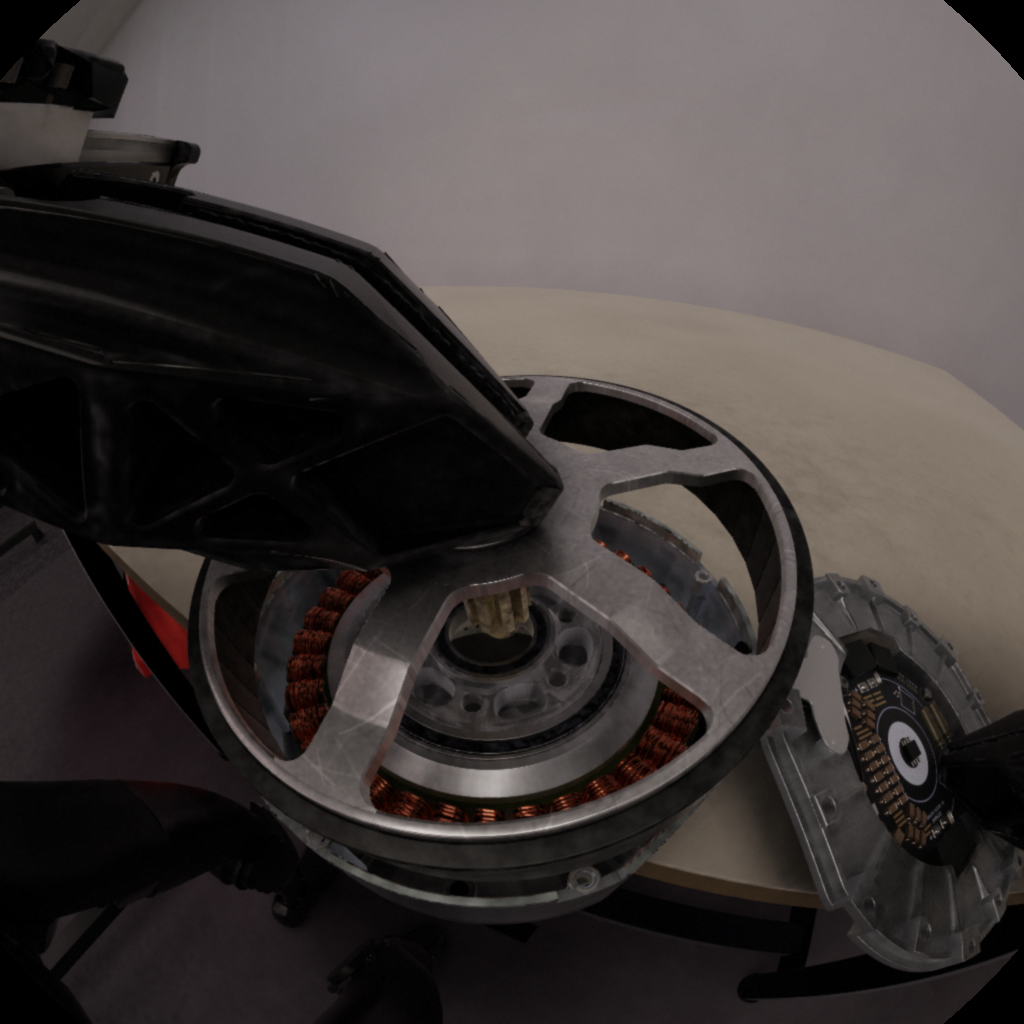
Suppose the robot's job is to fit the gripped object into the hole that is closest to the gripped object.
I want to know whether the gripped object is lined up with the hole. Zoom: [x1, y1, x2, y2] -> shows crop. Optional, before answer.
[390, 470, 660, 740]
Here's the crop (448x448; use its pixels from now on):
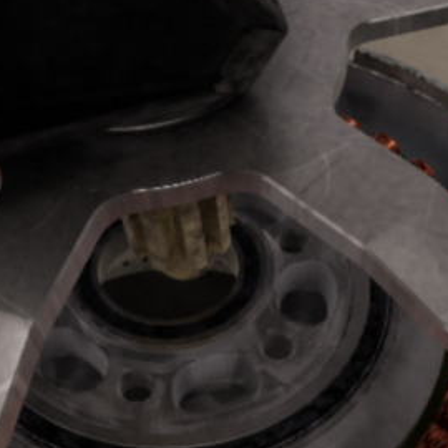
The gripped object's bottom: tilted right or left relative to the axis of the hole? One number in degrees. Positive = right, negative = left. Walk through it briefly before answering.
Bottom at [186, 255]
10 mm back along its center line: [173, 193]
If it were straight, that would be at [183, 184]
The difference has a component of 10.5 px left
At about 10.7 px/mm, that's 10.5 / 10.7 = 1.0 mm
Its top leans asin(1.0 / 10) = 6° that way, so its bottom points right
Answer: 6
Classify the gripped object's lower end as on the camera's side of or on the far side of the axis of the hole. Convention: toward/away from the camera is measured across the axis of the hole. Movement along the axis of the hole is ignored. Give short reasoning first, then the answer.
Bottom at [186, 255], hole at [167, 263]
Gap along the axis ≈ 2.8 mm
Pushed straight in, it lands at [187, 273]
Its miss has a component of 10.2 px towards the camera
Scale that way ≈ 7.01 px/mm
Offset = 10.2 / 7.01 = 1.5 mm
Answer: Camera's side
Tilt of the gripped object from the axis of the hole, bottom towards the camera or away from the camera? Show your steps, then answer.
If it were straight, the gripped object would be seen about 42° from end-on
It's seen about 36° from end-on
Its top leans 42 - 36 = 6° towards the camera, so its bottom points away from the camera
Answer: Away
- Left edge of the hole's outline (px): [97, 266]
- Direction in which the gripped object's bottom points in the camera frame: [0.10, 0.76, 0.65]
